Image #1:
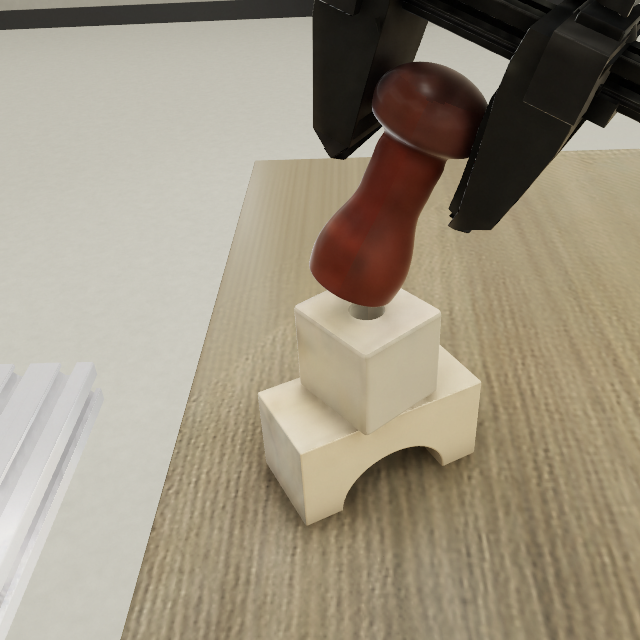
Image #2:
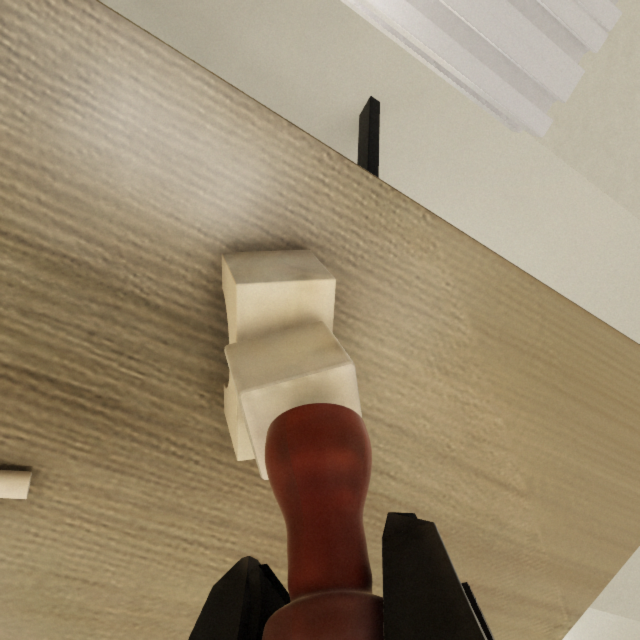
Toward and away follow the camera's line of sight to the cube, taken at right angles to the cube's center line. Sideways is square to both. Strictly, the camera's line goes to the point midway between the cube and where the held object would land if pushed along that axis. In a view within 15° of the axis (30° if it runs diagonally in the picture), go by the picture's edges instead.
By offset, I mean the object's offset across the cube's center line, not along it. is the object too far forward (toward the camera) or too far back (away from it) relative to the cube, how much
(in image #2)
too far forward, 5.4 mm
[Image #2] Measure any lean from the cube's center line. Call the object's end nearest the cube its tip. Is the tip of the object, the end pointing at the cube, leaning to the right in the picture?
Yes
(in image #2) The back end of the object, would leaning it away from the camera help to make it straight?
No
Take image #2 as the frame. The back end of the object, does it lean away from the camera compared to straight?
Yes
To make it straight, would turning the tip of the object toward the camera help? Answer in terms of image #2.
No
